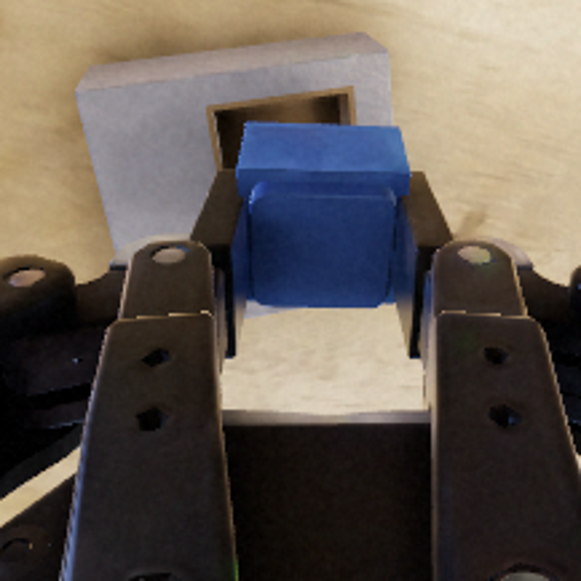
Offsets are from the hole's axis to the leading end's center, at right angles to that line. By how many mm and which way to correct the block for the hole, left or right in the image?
4.7 mm left

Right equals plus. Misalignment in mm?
4.7 mm

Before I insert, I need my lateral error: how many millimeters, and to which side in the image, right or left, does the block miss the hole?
4.7 mm, right

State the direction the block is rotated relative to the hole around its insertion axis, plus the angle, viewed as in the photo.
clockwise, 7°

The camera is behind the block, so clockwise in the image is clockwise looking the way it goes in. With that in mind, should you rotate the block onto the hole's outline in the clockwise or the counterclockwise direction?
Rotate it in the counterclockwise direction.

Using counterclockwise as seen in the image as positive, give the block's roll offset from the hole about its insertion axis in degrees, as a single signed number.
-7

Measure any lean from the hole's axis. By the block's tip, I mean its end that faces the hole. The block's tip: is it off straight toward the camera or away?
Toward, by 5°.

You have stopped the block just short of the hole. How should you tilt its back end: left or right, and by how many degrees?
Right, 12°

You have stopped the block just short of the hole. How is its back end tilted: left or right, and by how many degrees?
Left, 12°

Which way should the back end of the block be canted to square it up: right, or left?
It should be canted right.

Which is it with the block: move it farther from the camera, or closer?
Move it farther from the camera, 2.1 mm.

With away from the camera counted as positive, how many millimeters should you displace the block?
2.1 mm

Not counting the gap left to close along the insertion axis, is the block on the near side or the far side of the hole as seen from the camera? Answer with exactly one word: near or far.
near
